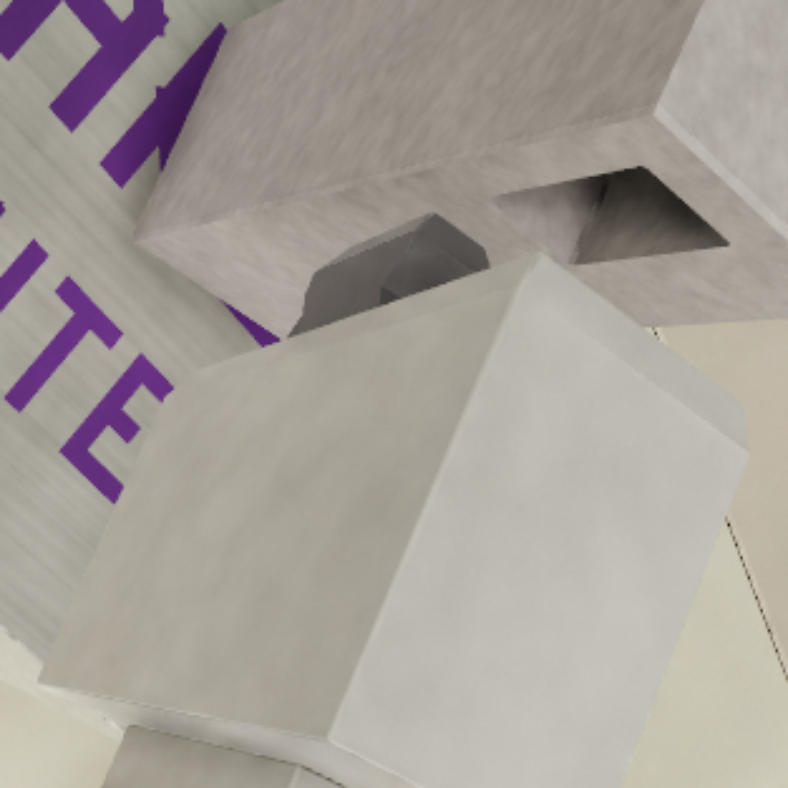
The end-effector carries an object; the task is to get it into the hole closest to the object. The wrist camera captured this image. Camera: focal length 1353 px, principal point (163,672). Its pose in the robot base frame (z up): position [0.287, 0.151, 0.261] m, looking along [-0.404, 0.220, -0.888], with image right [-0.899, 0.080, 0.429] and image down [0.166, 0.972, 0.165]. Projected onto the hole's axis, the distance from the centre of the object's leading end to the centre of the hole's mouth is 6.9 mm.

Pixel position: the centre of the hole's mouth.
(603,220)

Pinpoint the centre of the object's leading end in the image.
(416,246)

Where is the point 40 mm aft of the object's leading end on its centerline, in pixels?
(205,734)

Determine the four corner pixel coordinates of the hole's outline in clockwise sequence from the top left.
(485,197), (643,165), (733,245), (570,266)

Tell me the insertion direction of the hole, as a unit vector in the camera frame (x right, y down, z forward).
[0.42, -0.91, 0.03]

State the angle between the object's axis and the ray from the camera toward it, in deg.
63.1°

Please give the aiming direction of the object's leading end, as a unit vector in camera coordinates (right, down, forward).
[0.40, -0.91, 0.12]

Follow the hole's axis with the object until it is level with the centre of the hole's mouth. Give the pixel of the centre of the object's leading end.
(454,163)

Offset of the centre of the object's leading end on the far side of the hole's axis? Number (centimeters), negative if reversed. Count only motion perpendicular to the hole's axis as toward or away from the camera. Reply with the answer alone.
0.05

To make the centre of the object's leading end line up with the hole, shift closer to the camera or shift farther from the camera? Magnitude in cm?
Closer, 0.05 cm

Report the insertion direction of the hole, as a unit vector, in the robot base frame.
[-0.54, -0.84, 0.00]

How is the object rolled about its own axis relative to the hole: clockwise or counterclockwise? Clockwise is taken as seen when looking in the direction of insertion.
Counterclockwise

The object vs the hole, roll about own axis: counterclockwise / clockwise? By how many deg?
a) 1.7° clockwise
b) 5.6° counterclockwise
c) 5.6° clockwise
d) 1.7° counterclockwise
b

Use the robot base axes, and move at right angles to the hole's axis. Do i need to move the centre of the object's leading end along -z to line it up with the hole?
No

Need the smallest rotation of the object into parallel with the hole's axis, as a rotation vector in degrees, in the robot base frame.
[-4, 3, 1]

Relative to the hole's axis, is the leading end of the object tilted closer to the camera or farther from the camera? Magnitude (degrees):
Farther, 5.0°

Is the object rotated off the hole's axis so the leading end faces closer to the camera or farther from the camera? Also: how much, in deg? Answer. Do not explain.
Farther, 5.0°
